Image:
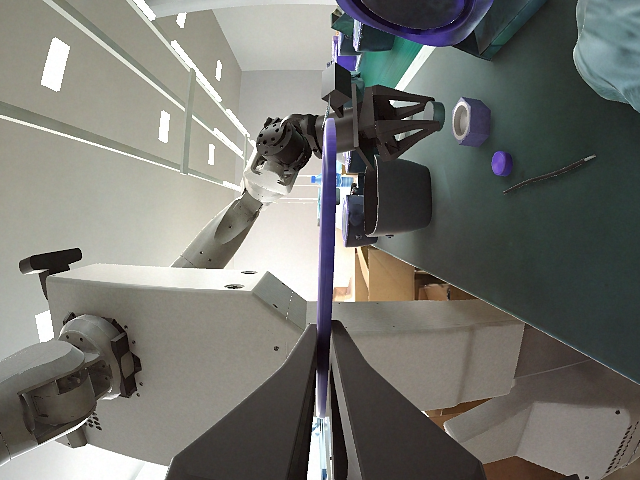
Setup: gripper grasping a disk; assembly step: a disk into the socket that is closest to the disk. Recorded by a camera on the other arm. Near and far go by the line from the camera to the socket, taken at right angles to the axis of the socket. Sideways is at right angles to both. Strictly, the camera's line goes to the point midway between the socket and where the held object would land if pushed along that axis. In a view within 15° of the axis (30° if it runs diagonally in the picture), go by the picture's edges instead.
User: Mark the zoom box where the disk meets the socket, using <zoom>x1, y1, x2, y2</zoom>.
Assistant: <zoom>400, 80, 500, 180</zoom>
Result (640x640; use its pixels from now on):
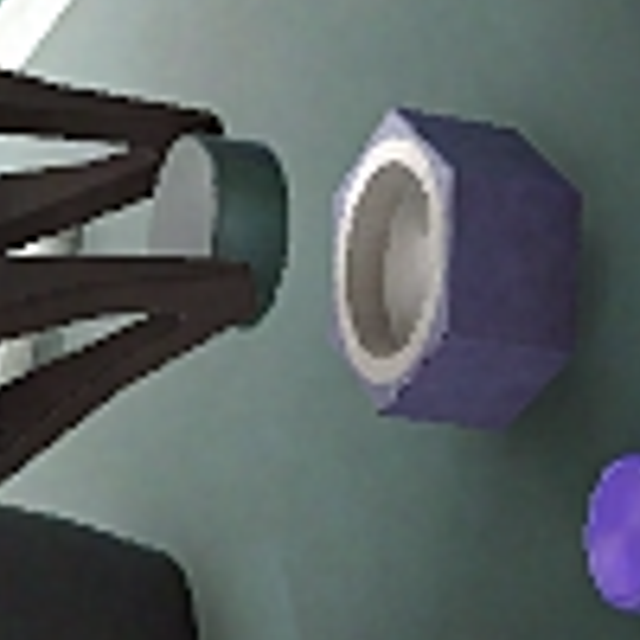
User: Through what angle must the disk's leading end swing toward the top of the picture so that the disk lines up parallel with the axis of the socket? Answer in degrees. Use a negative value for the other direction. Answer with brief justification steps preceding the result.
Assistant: Leading end at (251, 236)
10 mm back along its center line: (205, 229)
If it were straight, that would be at (205, 230)
The difference has a component of 0.4 px toward the top of the picture
At about 4.94 px/mm, that's 0.4 / 4.94 = 0.1 mm
Its tail end leans asin(0.1 / 10) = 1° that way, so its leading end points toward the bottom of the picture
Answer: 1
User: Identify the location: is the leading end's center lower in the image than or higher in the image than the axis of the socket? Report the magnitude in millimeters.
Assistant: higher, 1.0 mm
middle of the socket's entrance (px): (387, 259)
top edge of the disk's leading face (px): (259, 142)
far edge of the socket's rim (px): (345, 253)
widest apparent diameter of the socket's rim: 200 px
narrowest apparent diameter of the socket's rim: 86 px
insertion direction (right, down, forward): [1.00, 0.02, 0.03]
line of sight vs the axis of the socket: 64°
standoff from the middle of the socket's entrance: 21.5 mm
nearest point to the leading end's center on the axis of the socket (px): (287, 245)
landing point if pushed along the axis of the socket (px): (347, 249)
